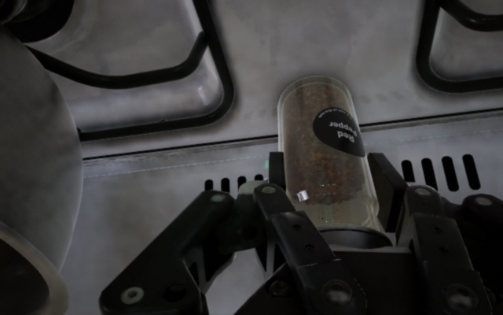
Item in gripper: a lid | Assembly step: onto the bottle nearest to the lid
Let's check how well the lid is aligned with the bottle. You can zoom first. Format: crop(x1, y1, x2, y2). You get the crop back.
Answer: crop(230, 125, 420, 315)
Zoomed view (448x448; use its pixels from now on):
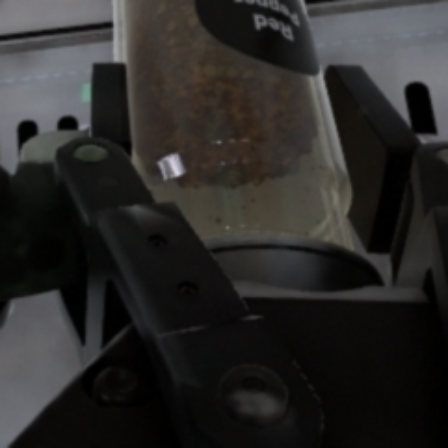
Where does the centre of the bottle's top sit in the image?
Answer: [243, 284]
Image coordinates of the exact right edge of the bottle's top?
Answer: [359, 275]
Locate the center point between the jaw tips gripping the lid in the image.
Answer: [219, 103]
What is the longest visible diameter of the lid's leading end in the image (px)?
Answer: 269
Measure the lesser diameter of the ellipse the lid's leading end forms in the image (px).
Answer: 118
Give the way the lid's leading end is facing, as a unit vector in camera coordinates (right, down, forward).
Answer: [0.04, -0.75, 0.66]
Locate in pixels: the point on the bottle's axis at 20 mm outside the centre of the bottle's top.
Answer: [258, 400]
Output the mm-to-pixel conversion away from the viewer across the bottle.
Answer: 2.7
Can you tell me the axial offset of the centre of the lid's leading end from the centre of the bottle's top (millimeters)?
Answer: 1.7
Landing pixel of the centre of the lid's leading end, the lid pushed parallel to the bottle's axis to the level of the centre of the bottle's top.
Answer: [244, 289]
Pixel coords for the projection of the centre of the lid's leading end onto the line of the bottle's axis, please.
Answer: [244, 294]
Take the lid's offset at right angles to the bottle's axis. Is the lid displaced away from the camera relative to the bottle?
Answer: Yes
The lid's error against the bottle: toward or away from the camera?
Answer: Away
